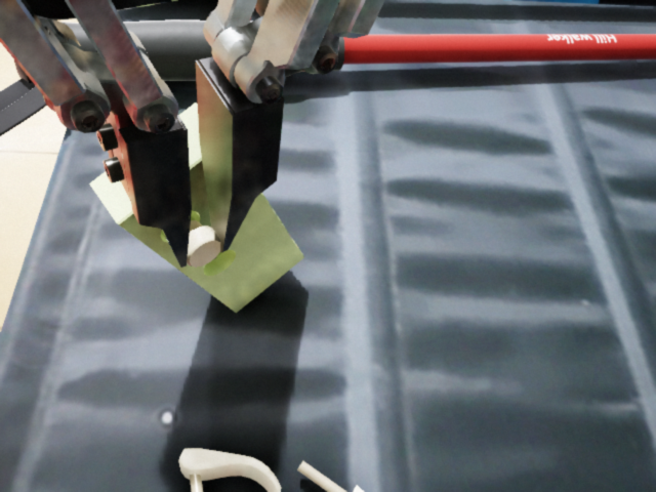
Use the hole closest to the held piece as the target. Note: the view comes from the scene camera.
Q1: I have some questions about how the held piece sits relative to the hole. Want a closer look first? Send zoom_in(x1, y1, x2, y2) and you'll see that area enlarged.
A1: zoom_in(110, 170, 220, 280)
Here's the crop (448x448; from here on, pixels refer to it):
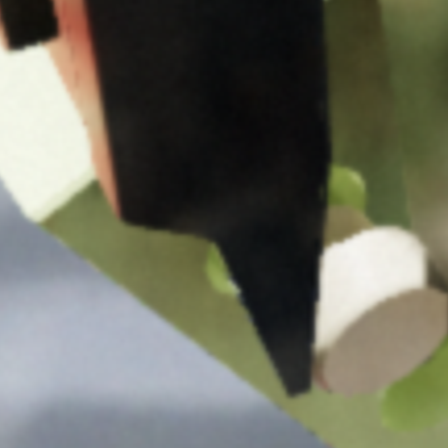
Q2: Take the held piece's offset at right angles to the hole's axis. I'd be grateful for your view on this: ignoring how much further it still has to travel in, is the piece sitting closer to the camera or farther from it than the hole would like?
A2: closer
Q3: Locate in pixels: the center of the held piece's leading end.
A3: (318, 245)
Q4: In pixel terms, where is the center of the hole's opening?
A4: (287, 232)
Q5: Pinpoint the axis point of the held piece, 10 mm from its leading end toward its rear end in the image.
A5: (389, 342)
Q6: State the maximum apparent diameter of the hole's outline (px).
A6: 184
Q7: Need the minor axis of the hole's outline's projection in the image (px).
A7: 98
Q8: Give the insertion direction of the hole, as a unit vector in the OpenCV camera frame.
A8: [-0.61, -0.70, 0.38]
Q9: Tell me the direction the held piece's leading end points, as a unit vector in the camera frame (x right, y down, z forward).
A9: [-0.60, -0.69, 0.40]
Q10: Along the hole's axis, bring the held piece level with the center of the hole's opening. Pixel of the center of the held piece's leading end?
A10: (285, 202)
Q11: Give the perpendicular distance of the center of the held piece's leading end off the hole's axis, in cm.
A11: 0.37
